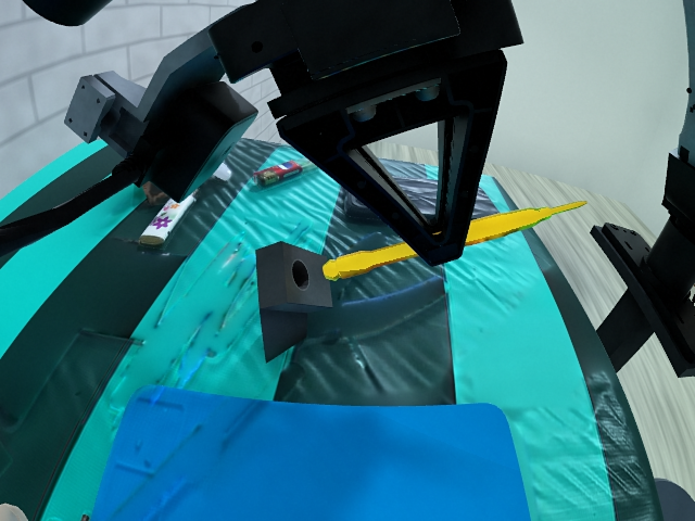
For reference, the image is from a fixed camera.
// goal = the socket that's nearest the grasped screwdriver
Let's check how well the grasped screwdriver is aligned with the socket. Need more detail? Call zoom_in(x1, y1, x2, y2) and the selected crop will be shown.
zoom_in(260, 180, 410, 330)
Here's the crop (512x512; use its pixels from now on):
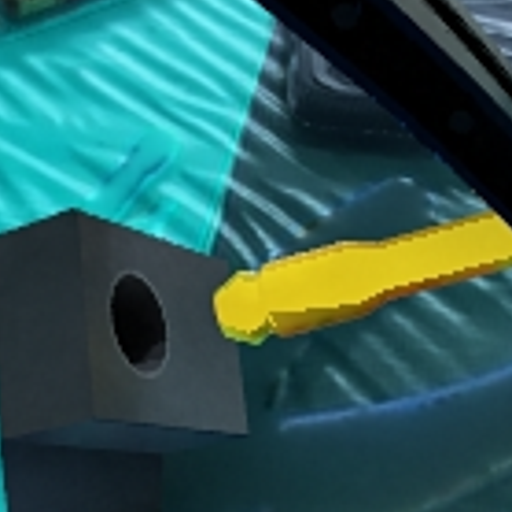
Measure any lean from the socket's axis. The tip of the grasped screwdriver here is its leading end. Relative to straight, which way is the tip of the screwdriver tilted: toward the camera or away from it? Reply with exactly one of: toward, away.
toward
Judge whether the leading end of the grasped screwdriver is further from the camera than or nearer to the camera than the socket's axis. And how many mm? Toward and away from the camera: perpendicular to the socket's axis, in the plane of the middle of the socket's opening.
further, 4 mm
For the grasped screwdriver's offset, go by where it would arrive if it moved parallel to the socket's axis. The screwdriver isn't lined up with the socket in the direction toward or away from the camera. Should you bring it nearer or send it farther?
Nearer
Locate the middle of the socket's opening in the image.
(139, 323)
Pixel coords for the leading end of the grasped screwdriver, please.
(222, 314)
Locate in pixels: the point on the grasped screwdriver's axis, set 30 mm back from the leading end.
(451, 253)
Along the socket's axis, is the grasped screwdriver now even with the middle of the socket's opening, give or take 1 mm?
no
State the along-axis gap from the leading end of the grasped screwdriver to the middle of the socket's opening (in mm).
10 mm
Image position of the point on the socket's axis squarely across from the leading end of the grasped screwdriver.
(202, 307)
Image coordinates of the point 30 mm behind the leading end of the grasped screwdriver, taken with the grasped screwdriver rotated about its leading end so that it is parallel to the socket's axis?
(440, 257)
